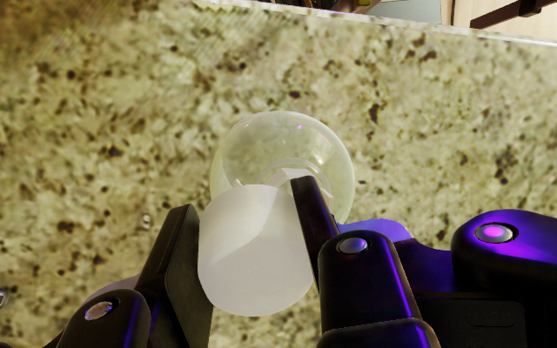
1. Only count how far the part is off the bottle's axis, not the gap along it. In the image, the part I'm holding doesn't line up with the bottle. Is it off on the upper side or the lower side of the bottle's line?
lower
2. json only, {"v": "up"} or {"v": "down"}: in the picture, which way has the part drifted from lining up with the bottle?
{"v": "down"}
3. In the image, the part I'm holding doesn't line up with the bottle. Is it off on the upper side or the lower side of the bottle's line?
lower
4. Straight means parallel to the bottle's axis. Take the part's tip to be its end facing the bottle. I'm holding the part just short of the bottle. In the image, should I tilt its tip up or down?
Down
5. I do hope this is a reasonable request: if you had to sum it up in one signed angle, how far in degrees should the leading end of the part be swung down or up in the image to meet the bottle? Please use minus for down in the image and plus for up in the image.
-26°
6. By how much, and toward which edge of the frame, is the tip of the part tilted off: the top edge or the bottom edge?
26° toward the top edge
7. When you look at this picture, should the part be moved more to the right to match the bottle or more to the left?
right
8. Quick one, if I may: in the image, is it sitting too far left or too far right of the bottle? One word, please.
left
